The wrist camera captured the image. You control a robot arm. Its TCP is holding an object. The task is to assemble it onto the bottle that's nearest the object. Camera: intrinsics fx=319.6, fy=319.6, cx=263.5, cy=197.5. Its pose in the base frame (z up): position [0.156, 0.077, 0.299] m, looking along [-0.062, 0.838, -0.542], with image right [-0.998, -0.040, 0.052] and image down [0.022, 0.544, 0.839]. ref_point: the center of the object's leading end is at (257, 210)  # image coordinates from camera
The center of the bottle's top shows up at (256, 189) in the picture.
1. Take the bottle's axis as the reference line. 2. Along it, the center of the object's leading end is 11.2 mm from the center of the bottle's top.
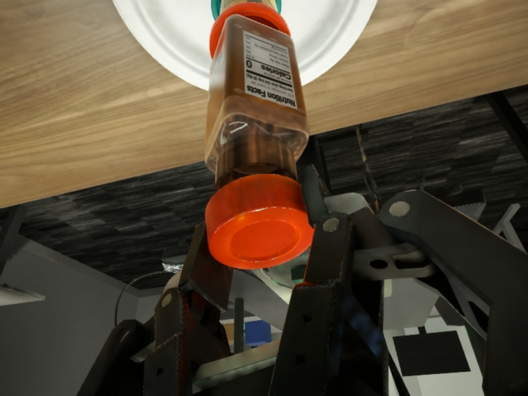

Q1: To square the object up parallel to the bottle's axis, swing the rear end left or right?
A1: left

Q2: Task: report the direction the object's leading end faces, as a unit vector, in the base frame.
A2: [0.11, 0.14, -0.98]

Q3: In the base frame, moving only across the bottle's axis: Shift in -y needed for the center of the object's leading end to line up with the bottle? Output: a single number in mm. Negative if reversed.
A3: 0.0

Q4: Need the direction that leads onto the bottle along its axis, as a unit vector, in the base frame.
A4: [0.00, 0.00, -1.00]
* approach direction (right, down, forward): [-0.05, -0.84, 0.54]

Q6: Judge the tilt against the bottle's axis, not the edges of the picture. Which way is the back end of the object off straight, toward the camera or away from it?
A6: Toward the camera, by 8°.

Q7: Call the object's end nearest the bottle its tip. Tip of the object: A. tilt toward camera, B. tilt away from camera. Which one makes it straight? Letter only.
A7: A
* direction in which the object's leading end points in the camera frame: [-0.17, -0.74, 0.64]
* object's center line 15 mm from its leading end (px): (263, 239)
